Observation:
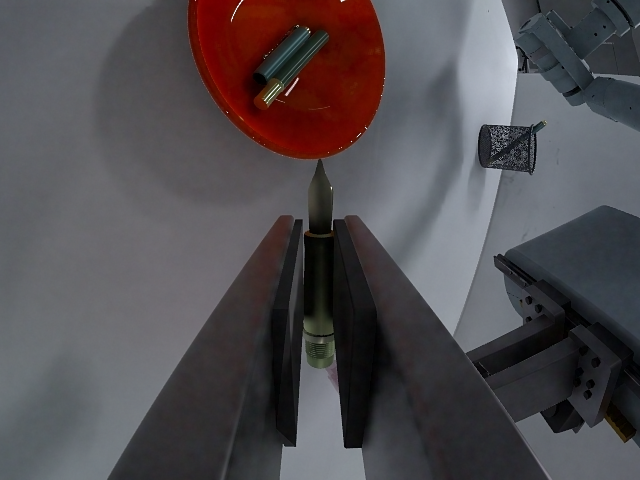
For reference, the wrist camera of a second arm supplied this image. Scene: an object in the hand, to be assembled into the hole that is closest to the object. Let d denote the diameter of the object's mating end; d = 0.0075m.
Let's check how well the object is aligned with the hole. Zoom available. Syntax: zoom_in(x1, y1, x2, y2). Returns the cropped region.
zoom_in(270, 300, 370, 400)
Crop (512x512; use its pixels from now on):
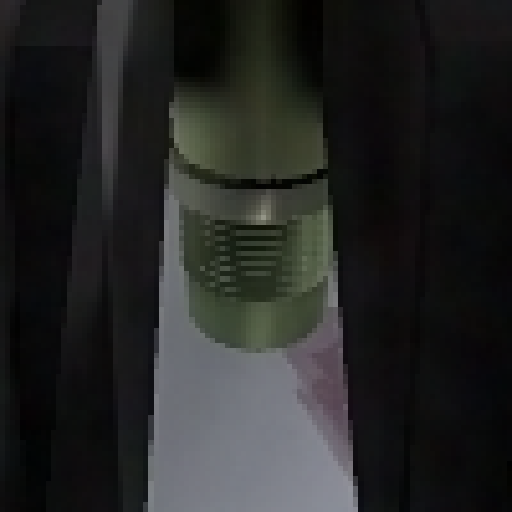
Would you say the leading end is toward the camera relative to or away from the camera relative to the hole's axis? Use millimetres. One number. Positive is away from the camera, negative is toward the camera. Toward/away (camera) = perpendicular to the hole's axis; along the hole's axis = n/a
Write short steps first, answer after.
Leading end at x=320, y=337, hole at x=257, y=312
Gap along the axis ≈ 5.6 mm
Pushed straight in, it lands at x=322, y=268
Its miss has a component of 45.1 px away from the camera
Scale that way ≈ 9.33 px/mm
Offset = 45.1 / 9.33 = 4.8 mm
So: 4.8
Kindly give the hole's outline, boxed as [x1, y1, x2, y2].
[198, 278, 315, 347]
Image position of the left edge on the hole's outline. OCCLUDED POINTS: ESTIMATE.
x=197, y=311
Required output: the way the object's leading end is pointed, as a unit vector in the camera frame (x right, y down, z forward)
[-0.44, -0.84, -0.30]
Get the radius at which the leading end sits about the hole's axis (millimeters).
6.3 mm
